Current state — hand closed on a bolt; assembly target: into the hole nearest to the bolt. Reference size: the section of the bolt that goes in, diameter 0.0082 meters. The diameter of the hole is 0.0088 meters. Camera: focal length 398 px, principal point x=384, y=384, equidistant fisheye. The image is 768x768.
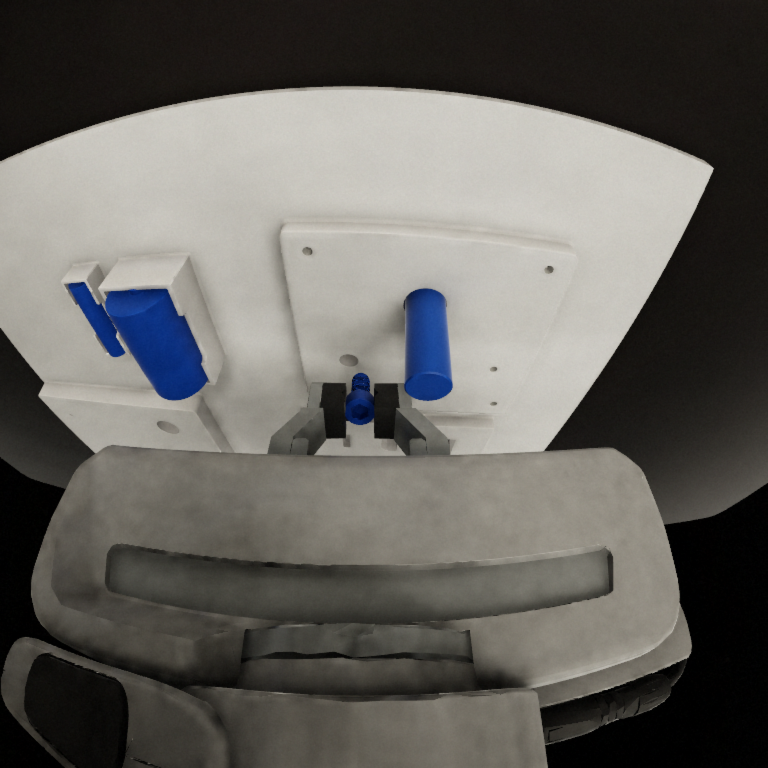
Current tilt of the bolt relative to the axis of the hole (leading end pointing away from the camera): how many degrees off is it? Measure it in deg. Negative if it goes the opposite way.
+26

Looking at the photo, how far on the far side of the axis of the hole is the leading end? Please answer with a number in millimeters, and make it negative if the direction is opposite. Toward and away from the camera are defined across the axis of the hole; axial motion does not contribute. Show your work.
Leading end at x=360, y=380, hole at x=348, y=360
Gap along the axis ≈ 7.9 mm
Pushed straight in, it lands at x=362, y=367
Its miss has a component of 5.1 px farther from the camera
Scale that way ≈ 1.33 px/mm
Offset = 5.1 / 1.33 = 3.8 mm
=> +3.8
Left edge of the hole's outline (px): x=339, y=359
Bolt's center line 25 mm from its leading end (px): x=360, y=408
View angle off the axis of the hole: 50°
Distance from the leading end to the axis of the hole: 7.7 mm
